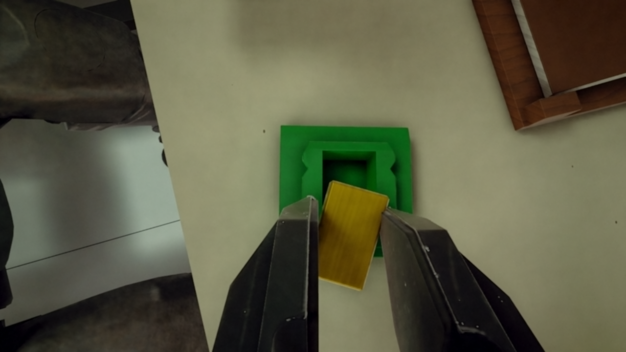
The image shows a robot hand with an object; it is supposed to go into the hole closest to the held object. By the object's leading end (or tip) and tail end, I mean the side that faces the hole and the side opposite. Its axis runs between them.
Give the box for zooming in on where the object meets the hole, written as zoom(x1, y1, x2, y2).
zoom(180, 52, 480, 352)
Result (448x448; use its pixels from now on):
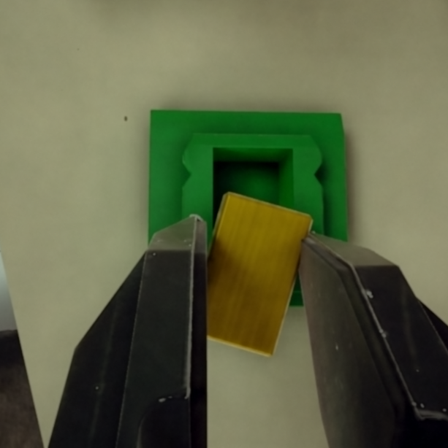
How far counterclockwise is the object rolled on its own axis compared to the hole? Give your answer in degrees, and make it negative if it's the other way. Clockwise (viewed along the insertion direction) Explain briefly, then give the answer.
Across its leading end, its midline runs from [206, 253] to [283, 276]
Matched to the hole, that would run from [204, 264] to [285, 265]
So it's rolled about 16° clockwise
So: -16
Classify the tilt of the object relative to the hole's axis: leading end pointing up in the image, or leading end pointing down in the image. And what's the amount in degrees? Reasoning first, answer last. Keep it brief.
Leading end at [245, 264]
10 mm back along its center line: [248, 271]
If it were straight, that would be at [252, 264]
The difference has a component of 7.3 px down in the image
At about 5.53 px/mm, that's 7.3 / 5.53 = 1.3 mm
Its tail end leans asin(1.3 / 10) = 7° that way, so its leading end points up in the image
So: 7 deg up
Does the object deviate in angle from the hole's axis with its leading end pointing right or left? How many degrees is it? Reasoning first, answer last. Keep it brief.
Leading end at [245, 264]
10 mm back along its center line: [248, 271]
If it were straight, that would be at [252, 264]
The difference has a component of 3.9 px left
At about 5.45 px/mm, that's 3.9 / 5.45 = 0.7 mm
Its tail end leans asin(0.7 / 10) = 4° that way, so its leading end points right
So: 4 deg right
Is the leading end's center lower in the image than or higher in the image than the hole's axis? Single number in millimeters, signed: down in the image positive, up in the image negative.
11.4
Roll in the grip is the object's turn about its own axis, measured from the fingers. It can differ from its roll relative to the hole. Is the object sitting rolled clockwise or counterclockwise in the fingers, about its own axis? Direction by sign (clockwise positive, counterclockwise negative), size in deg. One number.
16
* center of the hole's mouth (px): [253, 211]
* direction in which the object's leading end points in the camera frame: [0.02, 0.01, 1.00]
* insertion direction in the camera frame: [-0.05, 0.14, 0.99]
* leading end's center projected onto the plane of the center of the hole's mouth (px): [241, 264]
